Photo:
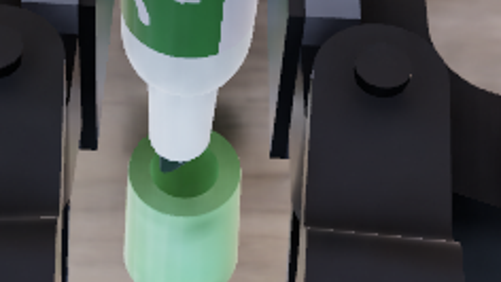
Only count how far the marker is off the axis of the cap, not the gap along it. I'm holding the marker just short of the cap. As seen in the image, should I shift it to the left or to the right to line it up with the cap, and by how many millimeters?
To the right, 1.8 mm
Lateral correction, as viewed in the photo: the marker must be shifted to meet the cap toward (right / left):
Right
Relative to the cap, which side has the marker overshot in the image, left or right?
Left
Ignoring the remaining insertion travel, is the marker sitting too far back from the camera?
No.
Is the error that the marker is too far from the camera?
No
